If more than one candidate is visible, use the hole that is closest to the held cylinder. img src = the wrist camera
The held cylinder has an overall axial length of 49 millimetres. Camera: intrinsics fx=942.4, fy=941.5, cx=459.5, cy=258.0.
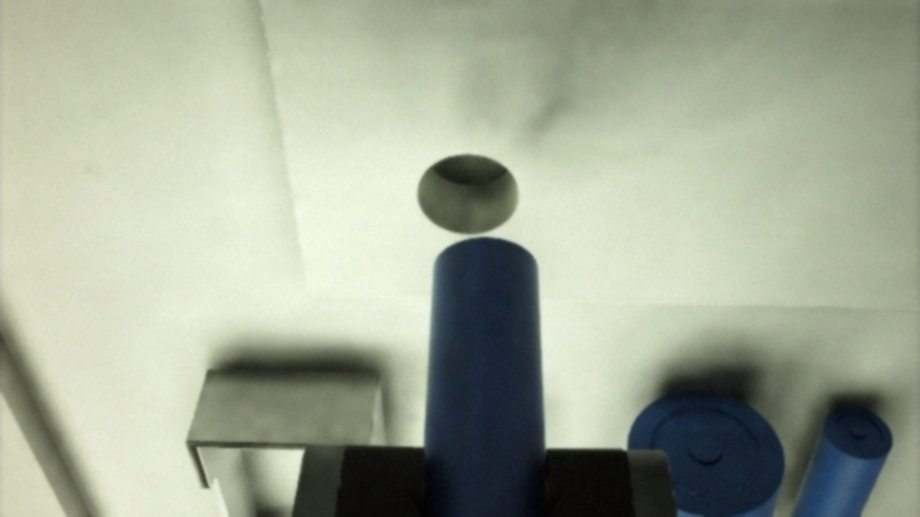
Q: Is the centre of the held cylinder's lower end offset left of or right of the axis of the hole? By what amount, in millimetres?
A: right, 3 mm
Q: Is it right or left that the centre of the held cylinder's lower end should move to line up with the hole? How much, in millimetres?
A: left, 3 mm
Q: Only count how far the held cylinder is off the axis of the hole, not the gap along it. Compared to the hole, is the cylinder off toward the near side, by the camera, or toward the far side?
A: Toward the near side, 2 mm.
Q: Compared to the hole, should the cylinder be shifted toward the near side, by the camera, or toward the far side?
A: Toward the far side, 2 mm.
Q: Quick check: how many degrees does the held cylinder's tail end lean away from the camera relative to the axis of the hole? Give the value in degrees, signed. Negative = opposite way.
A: 7
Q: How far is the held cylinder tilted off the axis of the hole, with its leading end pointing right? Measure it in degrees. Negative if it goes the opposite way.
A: -1
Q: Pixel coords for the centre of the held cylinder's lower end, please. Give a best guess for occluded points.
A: (485, 269)
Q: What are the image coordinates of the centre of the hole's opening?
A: (468, 196)
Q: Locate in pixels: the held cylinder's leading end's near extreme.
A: (487, 234)
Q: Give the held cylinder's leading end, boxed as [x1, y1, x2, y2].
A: [432, 234, 538, 301]
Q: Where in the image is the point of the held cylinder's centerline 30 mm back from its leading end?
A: (484, 445)
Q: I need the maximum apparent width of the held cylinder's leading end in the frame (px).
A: 105 px
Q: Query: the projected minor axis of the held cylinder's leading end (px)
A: 67 px
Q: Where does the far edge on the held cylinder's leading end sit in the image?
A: (483, 301)
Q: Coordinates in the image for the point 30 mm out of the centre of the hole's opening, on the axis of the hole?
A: (462, 325)
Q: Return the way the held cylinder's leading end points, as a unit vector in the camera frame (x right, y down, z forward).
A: [0.02, -0.76, 0.64]
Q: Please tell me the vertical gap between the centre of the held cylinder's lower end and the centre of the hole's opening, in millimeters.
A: 20 mm
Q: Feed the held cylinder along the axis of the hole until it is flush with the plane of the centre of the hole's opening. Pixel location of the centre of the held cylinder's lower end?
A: (487, 186)
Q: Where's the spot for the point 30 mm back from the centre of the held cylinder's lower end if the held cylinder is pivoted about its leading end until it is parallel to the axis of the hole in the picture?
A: (482, 429)
